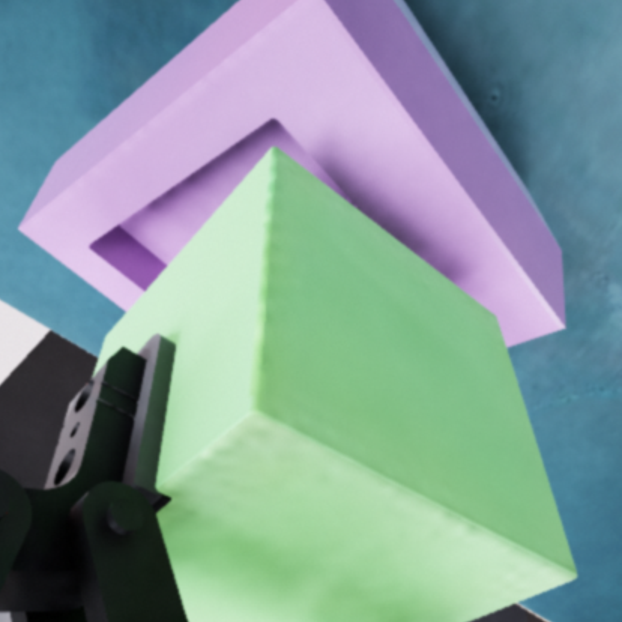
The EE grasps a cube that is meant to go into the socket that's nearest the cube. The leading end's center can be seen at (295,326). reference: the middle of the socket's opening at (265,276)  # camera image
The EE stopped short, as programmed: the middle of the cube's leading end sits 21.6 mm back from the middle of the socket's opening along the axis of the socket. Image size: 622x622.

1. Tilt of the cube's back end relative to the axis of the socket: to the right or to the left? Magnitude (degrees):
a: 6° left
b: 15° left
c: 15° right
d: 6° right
d

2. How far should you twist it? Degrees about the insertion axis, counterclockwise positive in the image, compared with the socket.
-10

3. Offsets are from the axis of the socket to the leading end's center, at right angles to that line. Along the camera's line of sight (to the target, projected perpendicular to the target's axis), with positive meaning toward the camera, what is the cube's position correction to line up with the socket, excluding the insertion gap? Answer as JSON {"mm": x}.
{"mm": -8.7}

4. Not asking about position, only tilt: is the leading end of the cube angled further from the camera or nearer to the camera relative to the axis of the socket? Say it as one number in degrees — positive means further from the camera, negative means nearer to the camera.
10

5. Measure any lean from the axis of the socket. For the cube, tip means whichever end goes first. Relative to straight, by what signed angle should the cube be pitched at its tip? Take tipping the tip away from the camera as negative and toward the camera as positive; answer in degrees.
+10°

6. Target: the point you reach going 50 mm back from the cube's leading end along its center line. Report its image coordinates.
(287,493)

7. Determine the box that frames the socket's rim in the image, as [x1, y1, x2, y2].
[87, 112, 448, 381]

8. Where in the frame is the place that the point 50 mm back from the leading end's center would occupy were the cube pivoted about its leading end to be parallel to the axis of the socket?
(254,508)

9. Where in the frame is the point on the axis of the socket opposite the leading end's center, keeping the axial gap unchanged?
(248,336)

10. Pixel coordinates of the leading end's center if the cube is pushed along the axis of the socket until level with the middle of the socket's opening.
(309,263)

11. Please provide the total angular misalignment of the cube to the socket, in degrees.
11°
